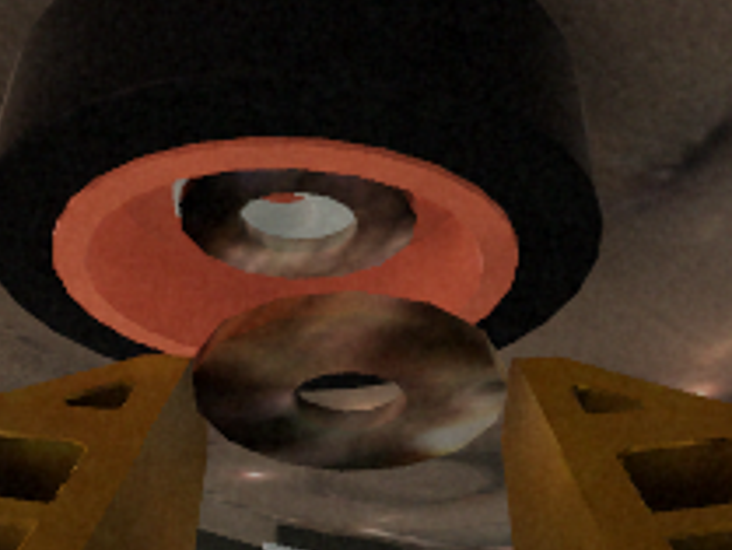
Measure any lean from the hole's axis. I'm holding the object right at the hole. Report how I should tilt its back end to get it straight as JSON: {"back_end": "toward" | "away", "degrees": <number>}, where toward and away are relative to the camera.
{"back_end": "away", "degrees": 11}

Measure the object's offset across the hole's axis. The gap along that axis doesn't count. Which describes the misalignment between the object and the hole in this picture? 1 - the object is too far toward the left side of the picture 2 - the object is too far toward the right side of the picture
2

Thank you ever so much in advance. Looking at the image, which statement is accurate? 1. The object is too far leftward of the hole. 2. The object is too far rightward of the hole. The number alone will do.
2

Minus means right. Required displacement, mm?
7.2 mm

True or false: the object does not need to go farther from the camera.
False

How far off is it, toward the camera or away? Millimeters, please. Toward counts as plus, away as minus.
+6.0 mm
